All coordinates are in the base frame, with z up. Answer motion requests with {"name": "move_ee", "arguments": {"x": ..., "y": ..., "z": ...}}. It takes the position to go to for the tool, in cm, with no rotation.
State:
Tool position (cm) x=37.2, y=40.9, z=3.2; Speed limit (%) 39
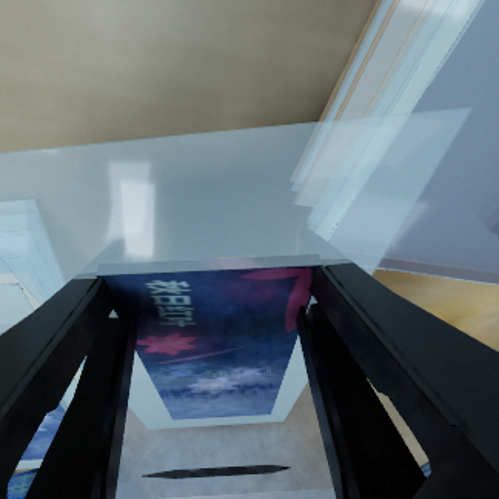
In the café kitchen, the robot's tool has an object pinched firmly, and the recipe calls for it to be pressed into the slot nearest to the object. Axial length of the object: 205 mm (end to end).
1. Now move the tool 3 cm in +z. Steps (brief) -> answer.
Now at x=37.2, y=40.9, z=3.2
Move by x=0.0, y=0.0, z=3.0
x: 37.2 + 0.0 = 37.2
y: 40.9 + 0.0 = 40.9
z: 3.2 + 3.0 = 6.2
Final answer: {"name": "move_ee", "arguments": {"x": 37.2, "y": 40.9, "z": 6.2}}
